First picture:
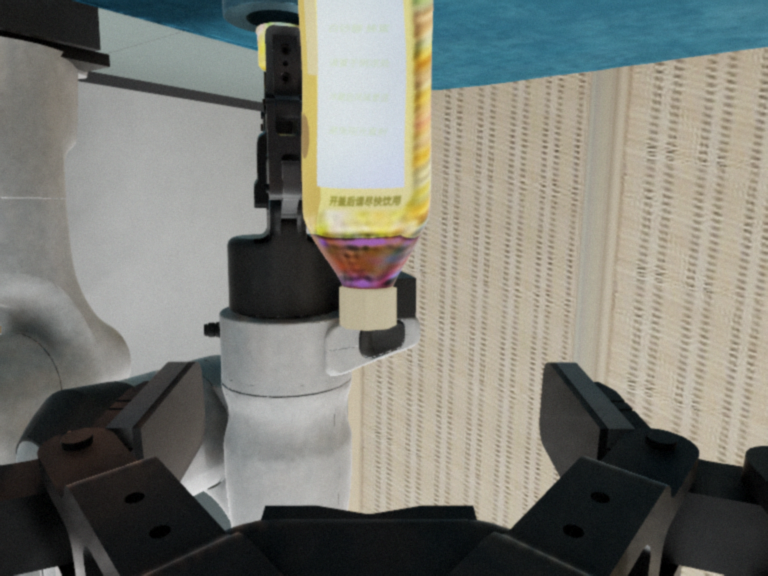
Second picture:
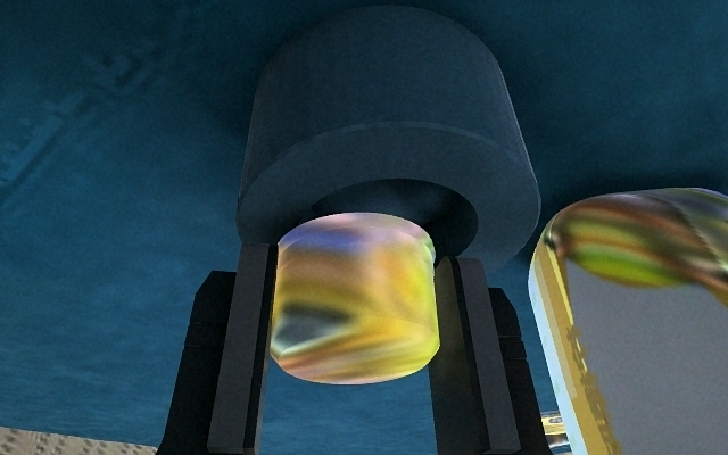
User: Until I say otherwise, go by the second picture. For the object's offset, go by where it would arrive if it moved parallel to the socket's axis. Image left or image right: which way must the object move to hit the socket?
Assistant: Image right

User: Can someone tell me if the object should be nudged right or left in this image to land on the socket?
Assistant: It should be nudged right.

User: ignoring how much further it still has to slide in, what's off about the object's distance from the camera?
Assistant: it's too far

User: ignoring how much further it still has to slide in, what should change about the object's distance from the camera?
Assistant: make it closer

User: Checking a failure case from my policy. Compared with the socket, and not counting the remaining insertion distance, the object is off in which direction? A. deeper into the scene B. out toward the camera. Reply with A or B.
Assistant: A
